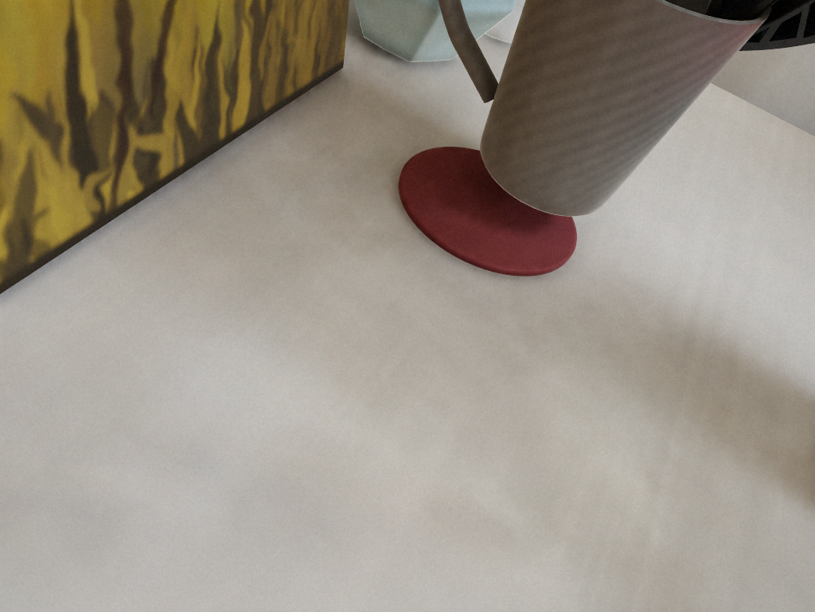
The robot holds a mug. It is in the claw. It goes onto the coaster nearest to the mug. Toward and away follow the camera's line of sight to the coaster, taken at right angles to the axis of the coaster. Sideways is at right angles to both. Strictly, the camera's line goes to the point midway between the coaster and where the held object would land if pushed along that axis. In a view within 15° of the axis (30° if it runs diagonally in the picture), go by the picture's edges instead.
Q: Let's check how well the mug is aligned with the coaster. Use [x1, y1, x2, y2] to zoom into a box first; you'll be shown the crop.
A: [310, 0, 750, 440]
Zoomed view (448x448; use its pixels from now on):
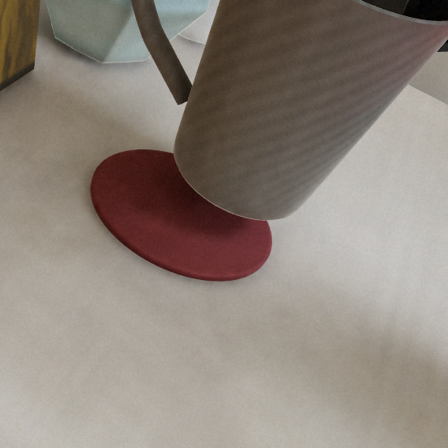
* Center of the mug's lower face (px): (237,173)
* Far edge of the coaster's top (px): (207,164)

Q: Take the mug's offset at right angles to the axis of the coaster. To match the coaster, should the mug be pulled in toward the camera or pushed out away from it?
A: Pulled in

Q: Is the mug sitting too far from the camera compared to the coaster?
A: Yes
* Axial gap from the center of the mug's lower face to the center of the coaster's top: 21 mm
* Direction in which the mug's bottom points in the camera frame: [-0.30, 0.64, 0.71]
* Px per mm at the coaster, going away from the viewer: 1.2
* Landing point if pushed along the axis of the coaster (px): (218,208)

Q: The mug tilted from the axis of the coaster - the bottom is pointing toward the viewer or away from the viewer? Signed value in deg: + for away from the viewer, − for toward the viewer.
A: 3

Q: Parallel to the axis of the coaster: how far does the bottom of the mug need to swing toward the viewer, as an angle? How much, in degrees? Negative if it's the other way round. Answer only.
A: 3
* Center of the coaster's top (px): (184,208)
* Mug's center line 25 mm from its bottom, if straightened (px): (261,127)
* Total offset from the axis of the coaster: 19 mm
